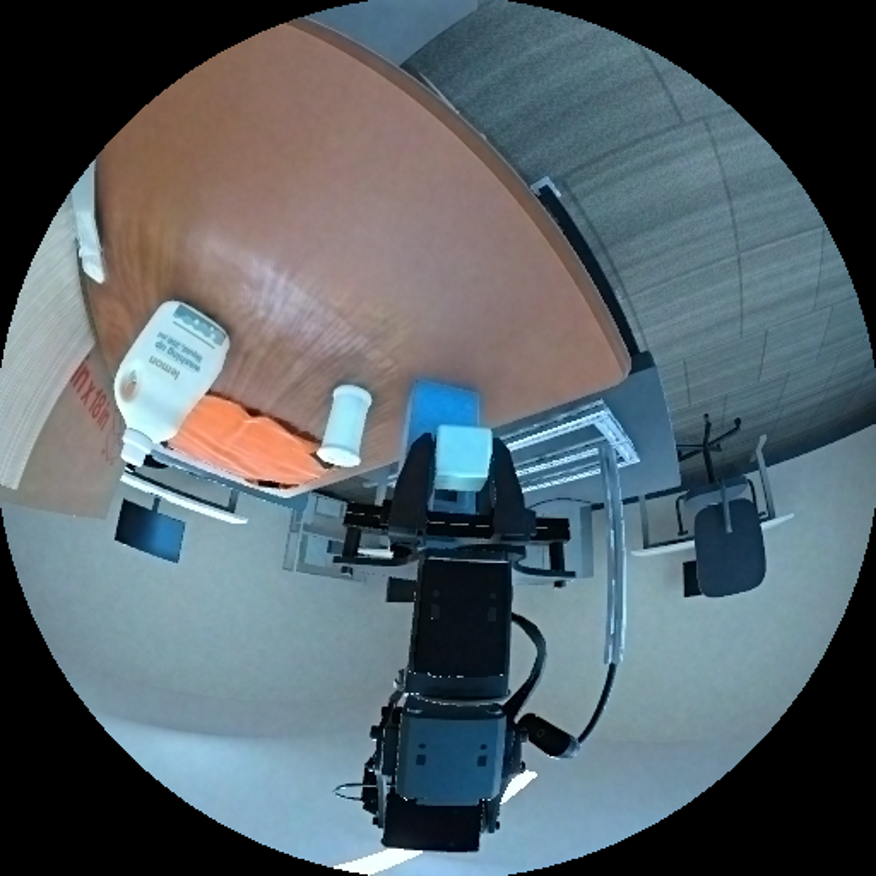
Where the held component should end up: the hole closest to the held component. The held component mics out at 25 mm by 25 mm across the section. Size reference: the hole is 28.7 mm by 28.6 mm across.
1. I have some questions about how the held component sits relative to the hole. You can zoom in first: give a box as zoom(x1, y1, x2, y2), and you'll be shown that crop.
zoom(370, 370, 550, 550)
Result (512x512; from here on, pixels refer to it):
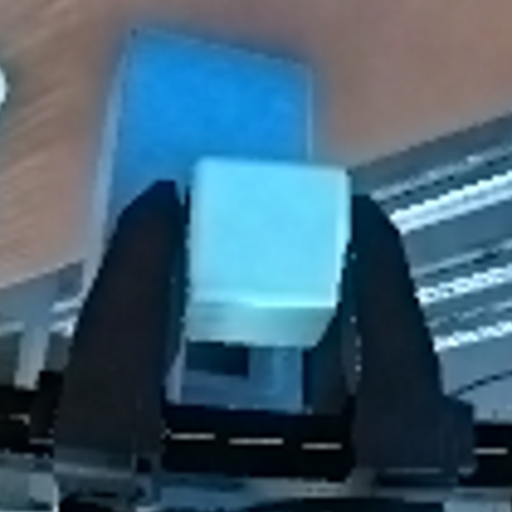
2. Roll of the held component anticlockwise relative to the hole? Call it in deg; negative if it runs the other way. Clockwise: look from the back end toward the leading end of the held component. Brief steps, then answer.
Across its leading end, its midline runs from x=188, y=274 to x=324, y=284
Matched to the hole, that would run from x=188, y=273 to x=324, y=285
So it's rolled about 1° anticlockwise
Answer: 1
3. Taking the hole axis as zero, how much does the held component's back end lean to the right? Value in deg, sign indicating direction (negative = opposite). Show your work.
Leading end at x=256, y=279
20 mm back along its center line: x=267, y=239
If it were straight, that would be at x=296, y=239
The difference has a component of 28.2 px to the left
At about 5.9 px/mm, that's 28.2 / 5.9 = 4.8 mm
Its back end leans asin(4.8 / 20) = 14° that way, so its leading end points to the right
Answer: -14
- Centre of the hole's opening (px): x=206, y=301
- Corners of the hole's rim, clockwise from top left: x=142, y=221, x=278, y=246, x=270, y=381, x=126, y=360
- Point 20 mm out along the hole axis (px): x=236, y=267
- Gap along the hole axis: 16.5 mm
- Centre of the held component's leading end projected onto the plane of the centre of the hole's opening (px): x=229, y=306
